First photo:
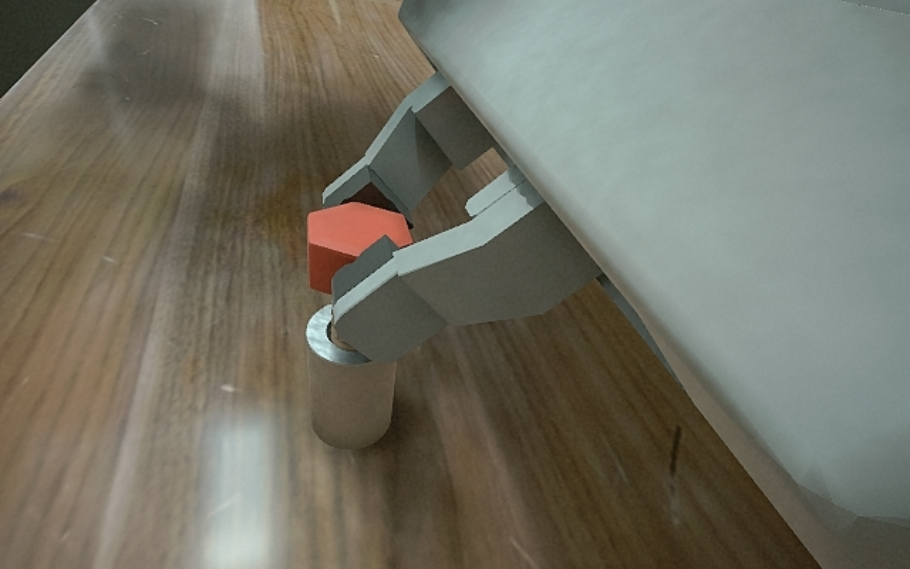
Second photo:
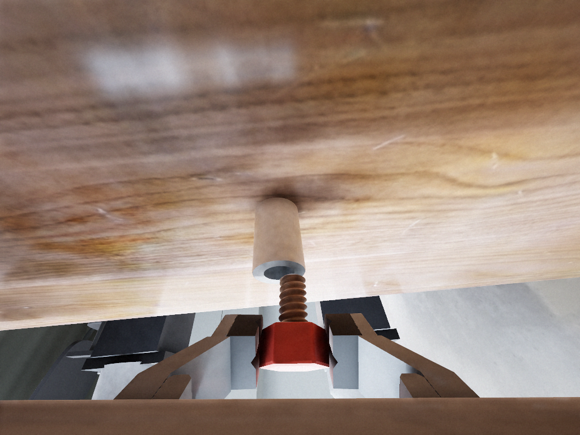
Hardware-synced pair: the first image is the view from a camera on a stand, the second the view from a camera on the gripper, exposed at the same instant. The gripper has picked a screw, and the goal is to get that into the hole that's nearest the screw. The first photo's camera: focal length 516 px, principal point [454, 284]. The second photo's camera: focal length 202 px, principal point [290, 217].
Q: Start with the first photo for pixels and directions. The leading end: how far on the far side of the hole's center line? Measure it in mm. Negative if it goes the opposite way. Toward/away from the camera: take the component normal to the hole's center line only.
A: -6.3

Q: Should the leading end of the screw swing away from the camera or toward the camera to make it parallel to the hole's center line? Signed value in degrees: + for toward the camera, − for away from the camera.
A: -4

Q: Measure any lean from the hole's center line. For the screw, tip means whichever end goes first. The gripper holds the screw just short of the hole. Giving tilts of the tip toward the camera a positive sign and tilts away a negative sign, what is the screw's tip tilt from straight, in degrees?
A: +4°
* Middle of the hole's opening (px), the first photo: [353, 330]
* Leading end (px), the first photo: [354, 338]
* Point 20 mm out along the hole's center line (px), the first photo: [354, 274]
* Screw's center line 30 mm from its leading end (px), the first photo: [359, 242]
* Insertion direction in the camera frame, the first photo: [-0.14, 0.76, 0.63]
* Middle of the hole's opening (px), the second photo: [279, 273]
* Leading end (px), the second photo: [292, 278]
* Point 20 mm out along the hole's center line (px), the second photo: [281, 318]
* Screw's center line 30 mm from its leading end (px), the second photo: [293, 354]
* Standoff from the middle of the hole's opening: 3.0 mm
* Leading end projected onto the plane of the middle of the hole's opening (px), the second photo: [292, 272]
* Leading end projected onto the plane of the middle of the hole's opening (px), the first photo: [354, 346]

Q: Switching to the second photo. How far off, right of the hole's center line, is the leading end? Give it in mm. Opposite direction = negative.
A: 6.3

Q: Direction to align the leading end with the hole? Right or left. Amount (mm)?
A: Left, 6.3 mm

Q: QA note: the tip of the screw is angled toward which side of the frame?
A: Right

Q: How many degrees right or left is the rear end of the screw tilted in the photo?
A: 4° left.
